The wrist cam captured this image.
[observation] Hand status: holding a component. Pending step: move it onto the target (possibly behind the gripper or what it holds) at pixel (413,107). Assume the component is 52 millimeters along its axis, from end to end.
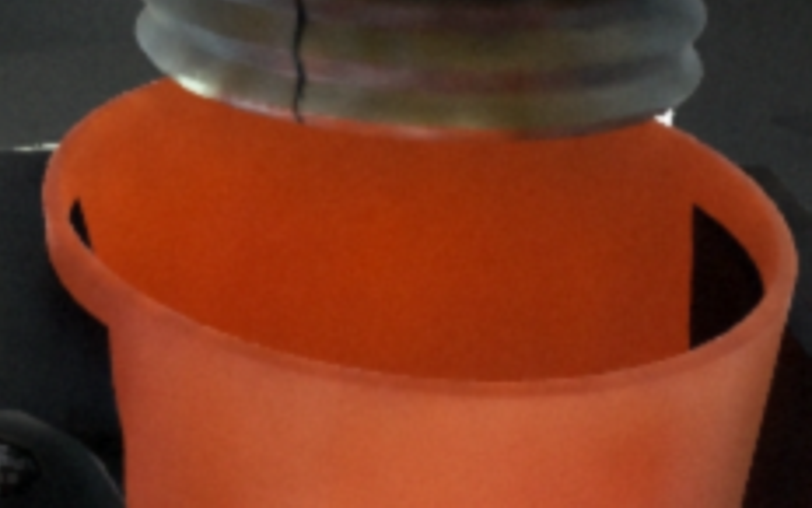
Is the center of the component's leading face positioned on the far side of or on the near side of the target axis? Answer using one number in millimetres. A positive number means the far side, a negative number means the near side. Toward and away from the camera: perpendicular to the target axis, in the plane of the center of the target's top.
-3
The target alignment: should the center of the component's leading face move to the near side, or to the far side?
far side
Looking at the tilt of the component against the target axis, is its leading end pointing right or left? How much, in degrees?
1 degree right
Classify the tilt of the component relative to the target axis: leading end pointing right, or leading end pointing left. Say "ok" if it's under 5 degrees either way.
ok
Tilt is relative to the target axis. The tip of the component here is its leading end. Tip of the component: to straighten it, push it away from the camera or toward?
Away
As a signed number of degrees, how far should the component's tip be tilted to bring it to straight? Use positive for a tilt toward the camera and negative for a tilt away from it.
-8°
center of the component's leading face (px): [408, 192]
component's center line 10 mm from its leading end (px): [398, 352]
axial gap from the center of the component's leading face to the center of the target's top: 4 mm
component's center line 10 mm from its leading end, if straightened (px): [400, 363]
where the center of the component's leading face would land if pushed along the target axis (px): [412, 123]
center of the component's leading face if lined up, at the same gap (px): [410, 176]
